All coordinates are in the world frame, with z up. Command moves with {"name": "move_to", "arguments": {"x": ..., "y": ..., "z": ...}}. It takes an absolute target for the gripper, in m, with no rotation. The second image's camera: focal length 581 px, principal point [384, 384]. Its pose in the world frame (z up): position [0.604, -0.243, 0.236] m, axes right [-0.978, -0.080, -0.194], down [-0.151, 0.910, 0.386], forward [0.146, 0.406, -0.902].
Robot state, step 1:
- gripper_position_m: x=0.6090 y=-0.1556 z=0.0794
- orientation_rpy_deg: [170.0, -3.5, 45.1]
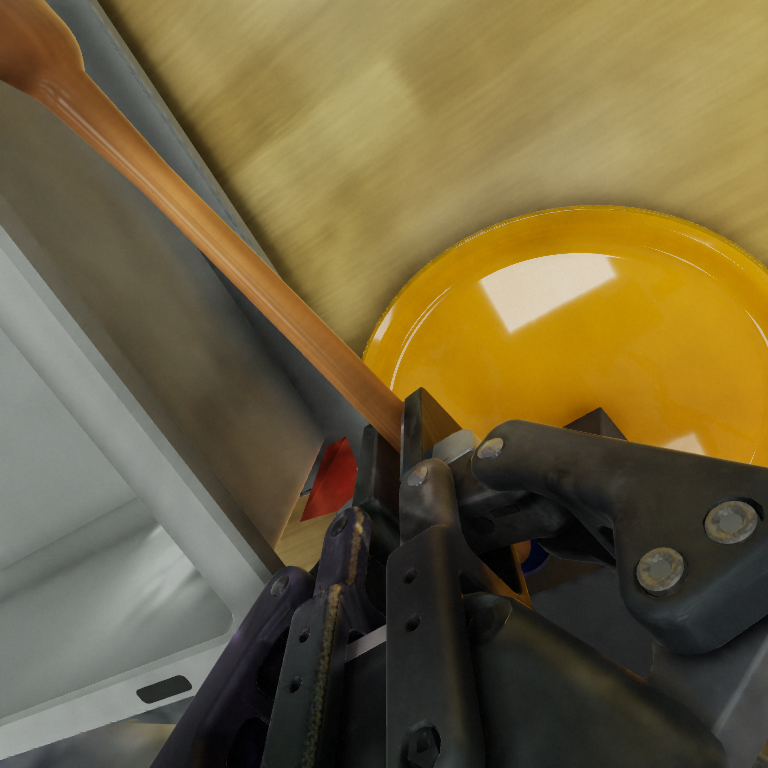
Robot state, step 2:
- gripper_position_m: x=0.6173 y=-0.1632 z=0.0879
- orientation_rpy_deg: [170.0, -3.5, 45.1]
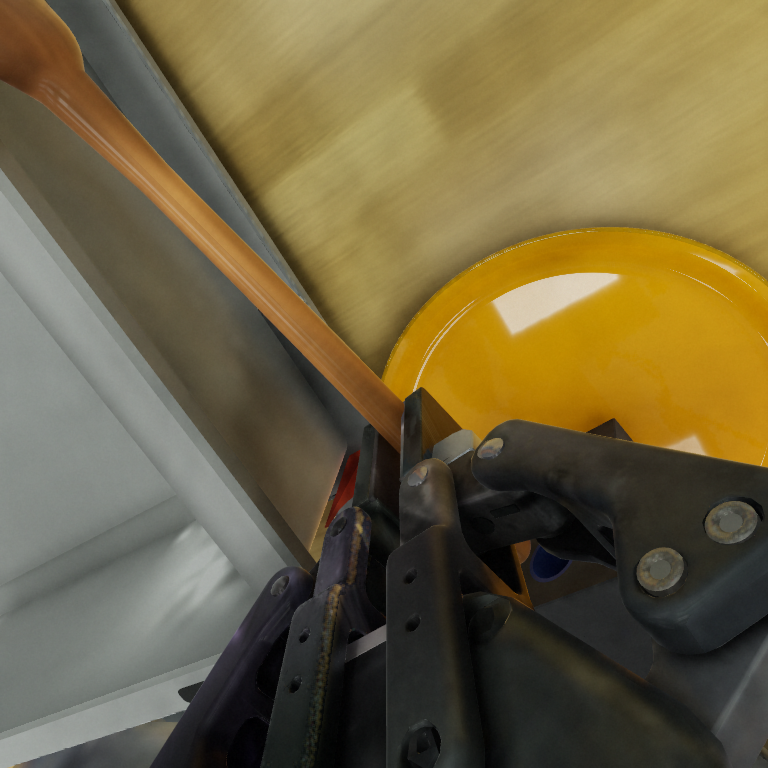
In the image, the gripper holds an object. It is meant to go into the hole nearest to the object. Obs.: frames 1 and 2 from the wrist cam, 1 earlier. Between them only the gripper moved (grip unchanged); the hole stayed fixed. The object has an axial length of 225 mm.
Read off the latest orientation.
[170.0, -3.5, 45.1]
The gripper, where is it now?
x=0.6173 y=-0.1632 z=0.0879
